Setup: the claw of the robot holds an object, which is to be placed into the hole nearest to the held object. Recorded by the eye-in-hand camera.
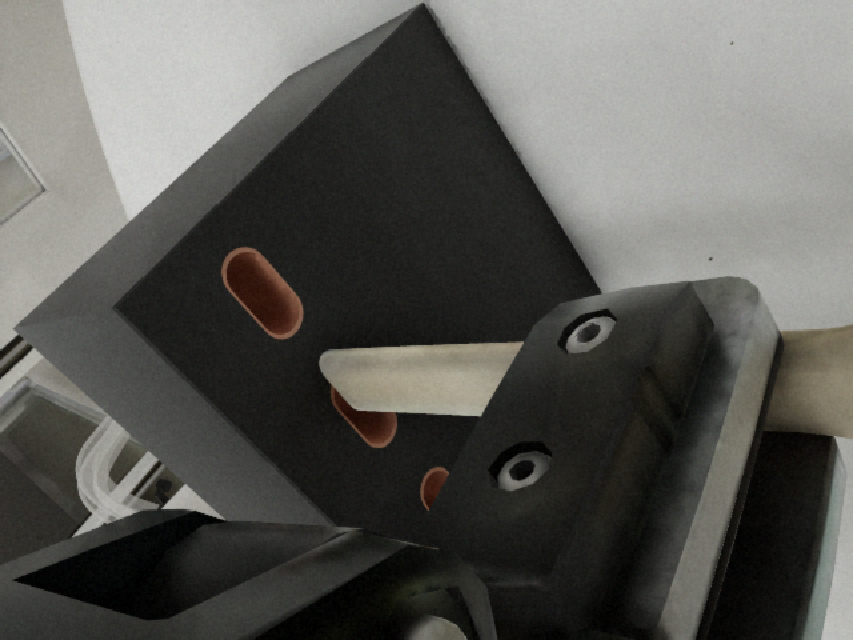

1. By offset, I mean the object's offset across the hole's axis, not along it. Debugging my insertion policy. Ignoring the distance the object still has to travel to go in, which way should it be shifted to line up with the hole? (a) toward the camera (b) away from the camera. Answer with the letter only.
b
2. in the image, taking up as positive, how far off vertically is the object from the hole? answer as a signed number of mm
+4.7 mm
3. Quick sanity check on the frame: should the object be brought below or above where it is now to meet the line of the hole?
Below
